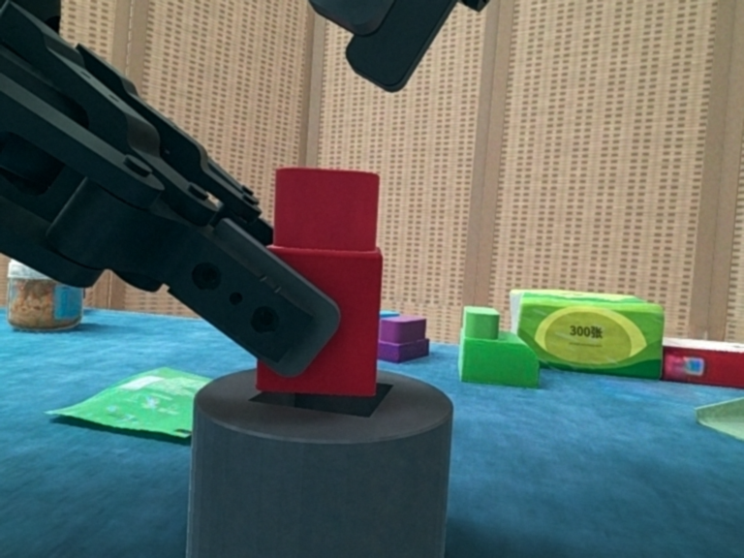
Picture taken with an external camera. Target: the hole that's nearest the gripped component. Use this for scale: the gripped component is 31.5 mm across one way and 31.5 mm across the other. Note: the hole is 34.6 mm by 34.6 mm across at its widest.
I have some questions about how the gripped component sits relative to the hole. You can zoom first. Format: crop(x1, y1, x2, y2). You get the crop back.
crop(100, 40, 470, 410)
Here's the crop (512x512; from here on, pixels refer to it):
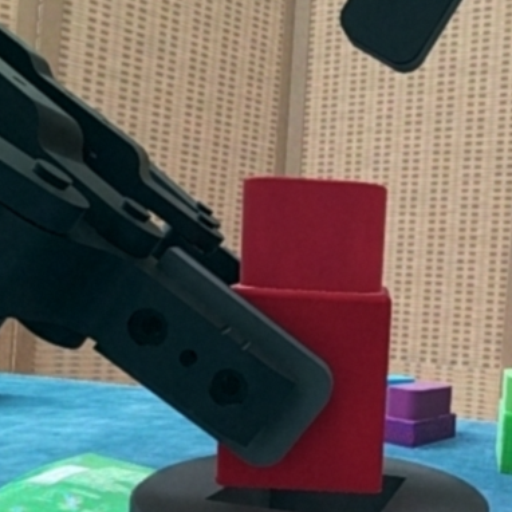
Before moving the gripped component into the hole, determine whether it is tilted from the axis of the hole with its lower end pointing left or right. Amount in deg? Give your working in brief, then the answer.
Lower end at [306, 462]
50 mm back along its center line: [316, 225]
If it were straight, that would be at [319, 227]
The difference has a component of 3.2 px left
At about 4.85 px/mm, that's 3.2 / 4.85 = 0.7 mm
Its top leans asin(0.7 / 50) = 1° that way, so its lower end points right
Final answer: Right, 1°
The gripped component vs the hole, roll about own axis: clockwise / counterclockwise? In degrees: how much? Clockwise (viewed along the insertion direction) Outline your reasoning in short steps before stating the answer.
Across its lower end, its midline runs from [232, 458] to [380, 465]
Matched to the hole, that would run from [238, 452] to [378, 471]
So it's rolled about 14° counterclockwise
Final answer: Counterclockwise, 14°
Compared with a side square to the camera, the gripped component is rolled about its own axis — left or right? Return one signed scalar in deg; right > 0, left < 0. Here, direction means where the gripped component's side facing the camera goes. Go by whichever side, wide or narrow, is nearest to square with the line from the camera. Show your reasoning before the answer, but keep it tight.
Across its lower end, its midline runs from [232, 458] to [380, 465]
Square to the camera, that would run from [231, 460] to [379, 463]
So it's rolled about 5° left
Final answer: -5
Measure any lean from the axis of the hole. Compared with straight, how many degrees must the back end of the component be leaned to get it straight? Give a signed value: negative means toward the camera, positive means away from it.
+5°
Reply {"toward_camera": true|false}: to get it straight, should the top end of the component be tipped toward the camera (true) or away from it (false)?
{"toward_camera": false}
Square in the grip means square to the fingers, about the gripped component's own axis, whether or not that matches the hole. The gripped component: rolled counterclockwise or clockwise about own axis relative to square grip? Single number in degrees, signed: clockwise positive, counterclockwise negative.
+1
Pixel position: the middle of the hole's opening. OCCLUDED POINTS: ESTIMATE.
[314, 487]
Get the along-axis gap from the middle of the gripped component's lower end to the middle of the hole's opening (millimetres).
6.2 mm
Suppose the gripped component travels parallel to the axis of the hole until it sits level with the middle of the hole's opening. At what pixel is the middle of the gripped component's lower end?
[305, 490]
